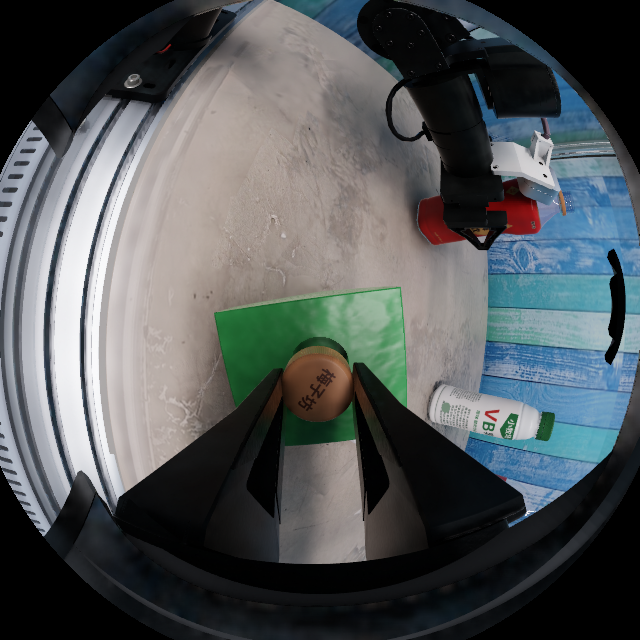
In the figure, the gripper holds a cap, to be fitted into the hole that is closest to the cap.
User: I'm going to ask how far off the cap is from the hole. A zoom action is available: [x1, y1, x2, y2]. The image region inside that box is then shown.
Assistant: [260, 300, 390, 430]
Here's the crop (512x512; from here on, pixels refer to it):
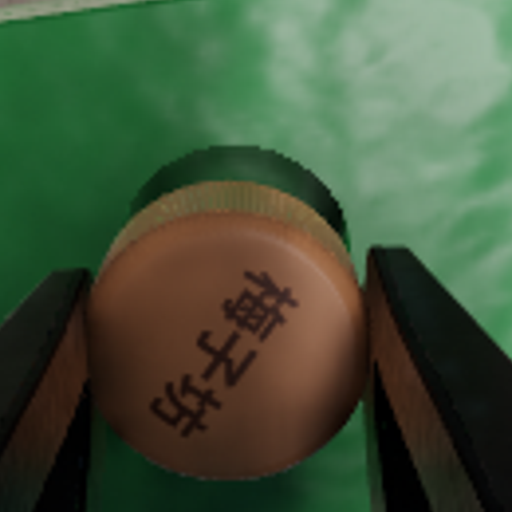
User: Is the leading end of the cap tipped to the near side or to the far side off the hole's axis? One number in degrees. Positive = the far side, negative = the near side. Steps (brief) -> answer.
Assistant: Leading end at [228, 309]
10 mm back along its center line: [226, 340]
If it were straight, that would be at [225, 345]
The difference has a component of 5.5 px to the near side
At about 8.68 px/mm, that's 5.5 / 8.68 = 0.6 mm
Its tail end leans asin(0.6 / 10) = 3° that way, so its leading end points to the far side
Answer: 3
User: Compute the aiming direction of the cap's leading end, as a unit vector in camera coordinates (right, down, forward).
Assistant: [0.01, -0.09, 1.00]
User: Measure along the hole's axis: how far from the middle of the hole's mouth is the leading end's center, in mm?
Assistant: 23.8 mm
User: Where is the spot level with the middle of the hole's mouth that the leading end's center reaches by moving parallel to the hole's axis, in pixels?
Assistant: [231, 243]
